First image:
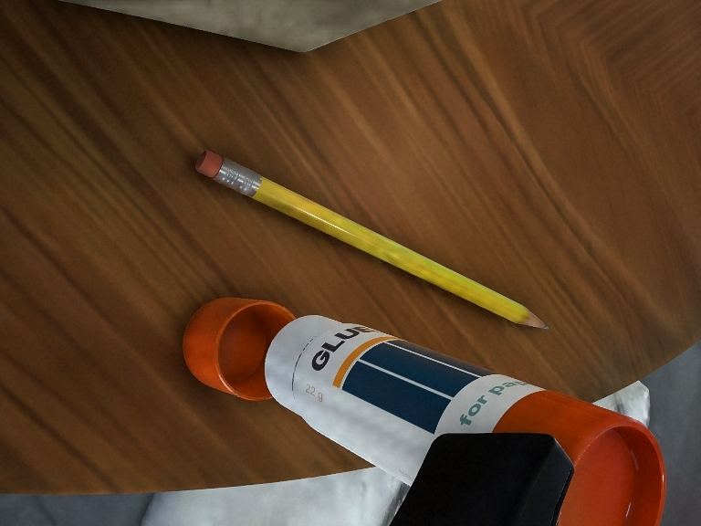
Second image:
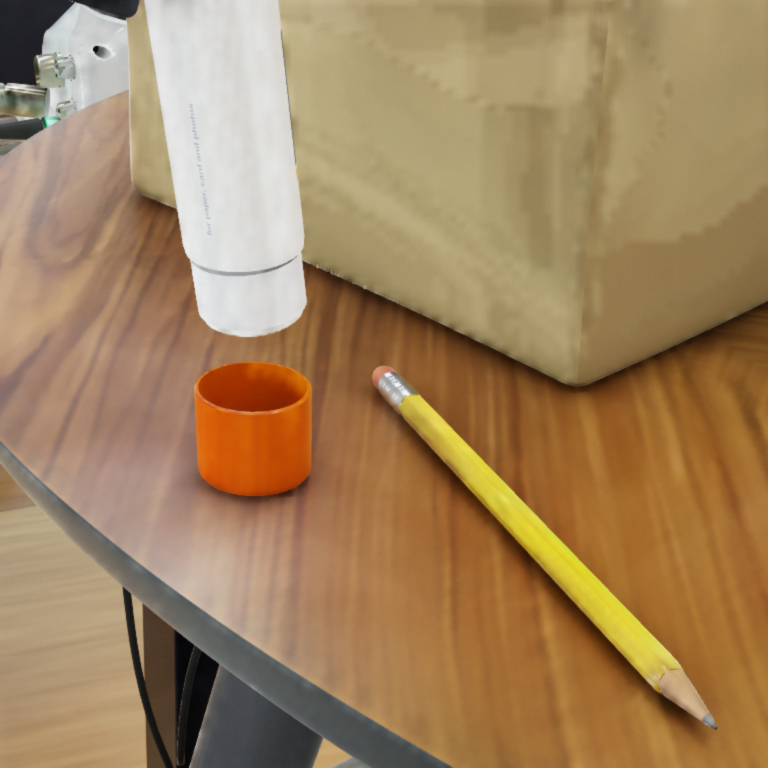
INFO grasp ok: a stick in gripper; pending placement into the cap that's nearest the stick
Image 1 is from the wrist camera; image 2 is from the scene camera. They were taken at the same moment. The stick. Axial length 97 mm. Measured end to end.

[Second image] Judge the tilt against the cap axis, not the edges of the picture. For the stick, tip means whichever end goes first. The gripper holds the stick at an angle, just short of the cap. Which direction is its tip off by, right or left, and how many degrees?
Right, 5 degrees
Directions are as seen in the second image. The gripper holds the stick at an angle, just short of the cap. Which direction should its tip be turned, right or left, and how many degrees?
Left, 5 degrees
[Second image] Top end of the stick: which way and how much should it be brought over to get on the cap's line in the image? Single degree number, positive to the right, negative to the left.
5°
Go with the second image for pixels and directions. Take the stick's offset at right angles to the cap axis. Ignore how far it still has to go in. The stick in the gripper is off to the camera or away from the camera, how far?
To the camera, 2.0 mm.
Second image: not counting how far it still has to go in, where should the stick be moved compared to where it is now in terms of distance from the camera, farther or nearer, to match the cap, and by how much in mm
farther, 2.0 mm
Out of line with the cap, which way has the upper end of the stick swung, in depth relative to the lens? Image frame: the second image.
Toward the lens
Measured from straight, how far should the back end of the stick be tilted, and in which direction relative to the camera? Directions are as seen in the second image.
3°, away from the camera
